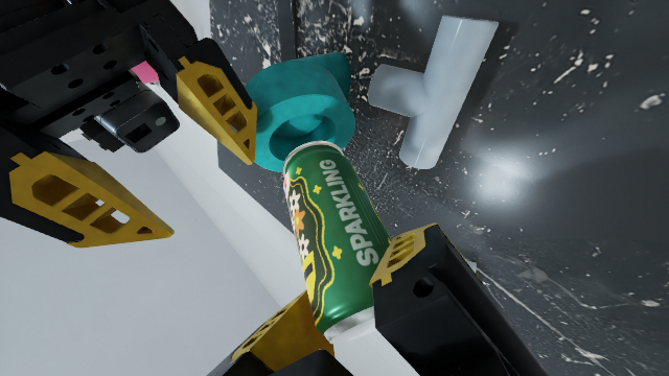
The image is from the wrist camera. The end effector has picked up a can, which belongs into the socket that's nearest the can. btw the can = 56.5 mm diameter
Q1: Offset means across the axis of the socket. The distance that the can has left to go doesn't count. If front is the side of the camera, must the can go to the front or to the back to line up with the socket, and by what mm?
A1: To the front, 5.0 mm.
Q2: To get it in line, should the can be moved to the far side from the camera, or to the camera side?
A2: To the camera side, 5.0 mm.
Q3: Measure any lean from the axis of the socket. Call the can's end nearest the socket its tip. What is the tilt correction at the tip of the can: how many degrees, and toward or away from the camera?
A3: 13° toward the camera
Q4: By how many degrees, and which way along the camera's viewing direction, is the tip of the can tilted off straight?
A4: 13° away from the camera
